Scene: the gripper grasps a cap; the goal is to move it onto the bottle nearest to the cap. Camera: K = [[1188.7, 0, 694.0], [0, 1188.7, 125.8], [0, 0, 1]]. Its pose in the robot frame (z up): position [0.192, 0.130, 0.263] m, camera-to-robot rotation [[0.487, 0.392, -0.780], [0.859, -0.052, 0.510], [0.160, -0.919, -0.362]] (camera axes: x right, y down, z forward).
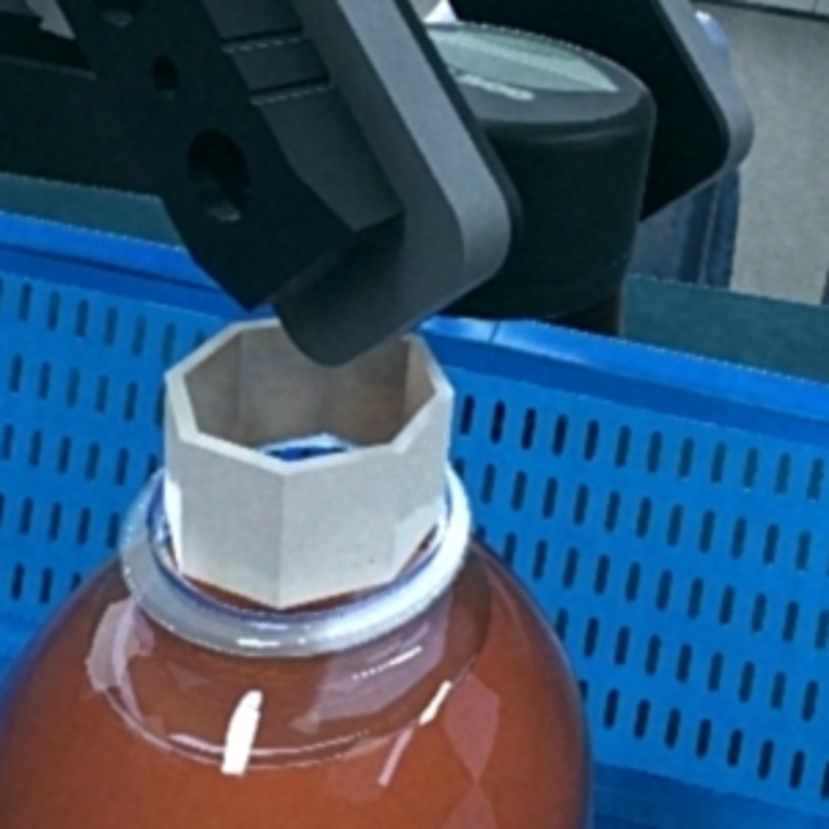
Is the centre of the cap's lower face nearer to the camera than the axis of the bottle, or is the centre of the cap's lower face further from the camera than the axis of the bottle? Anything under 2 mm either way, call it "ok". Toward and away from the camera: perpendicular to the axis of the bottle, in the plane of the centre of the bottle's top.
Further

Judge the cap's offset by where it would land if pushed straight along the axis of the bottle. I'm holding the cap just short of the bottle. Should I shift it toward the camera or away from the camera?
I should shift it toward the camera.

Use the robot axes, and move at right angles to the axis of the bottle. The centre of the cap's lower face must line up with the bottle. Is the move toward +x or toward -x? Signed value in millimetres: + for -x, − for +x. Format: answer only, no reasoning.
-0.5

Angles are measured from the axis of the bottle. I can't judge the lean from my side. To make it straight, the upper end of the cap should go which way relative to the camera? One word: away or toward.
toward

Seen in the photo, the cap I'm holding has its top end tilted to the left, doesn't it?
No

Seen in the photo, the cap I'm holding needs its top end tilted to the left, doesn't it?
Yes

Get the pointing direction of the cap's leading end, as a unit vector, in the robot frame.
[0.02, -0.06, -1.00]

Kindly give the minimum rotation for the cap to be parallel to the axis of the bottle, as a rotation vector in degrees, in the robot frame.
[4, 1, 0]

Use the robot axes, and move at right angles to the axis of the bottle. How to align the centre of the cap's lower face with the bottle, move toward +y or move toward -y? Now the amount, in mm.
13.5 mm -y

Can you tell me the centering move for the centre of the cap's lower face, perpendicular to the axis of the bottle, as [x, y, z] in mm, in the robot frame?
[0.5, -13.5, 0.0]

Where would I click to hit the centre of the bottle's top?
[313, 383]

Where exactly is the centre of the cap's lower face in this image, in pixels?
[466, 240]

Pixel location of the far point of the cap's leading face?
[463, 176]

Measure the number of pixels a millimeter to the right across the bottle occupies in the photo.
11.5

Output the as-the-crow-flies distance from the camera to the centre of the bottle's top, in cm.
11.6 cm

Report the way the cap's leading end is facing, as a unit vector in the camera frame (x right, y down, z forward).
[-0.20, 0.93, 0.31]

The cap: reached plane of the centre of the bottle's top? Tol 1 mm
No

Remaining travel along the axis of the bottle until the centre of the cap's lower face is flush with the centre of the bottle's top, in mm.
12.9 mm

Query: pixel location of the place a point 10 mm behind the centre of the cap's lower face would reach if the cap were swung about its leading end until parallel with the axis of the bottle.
[476, 142]

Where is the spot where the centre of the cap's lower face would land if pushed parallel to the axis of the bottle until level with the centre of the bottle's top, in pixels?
[454, 358]

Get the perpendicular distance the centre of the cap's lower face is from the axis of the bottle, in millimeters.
13.5
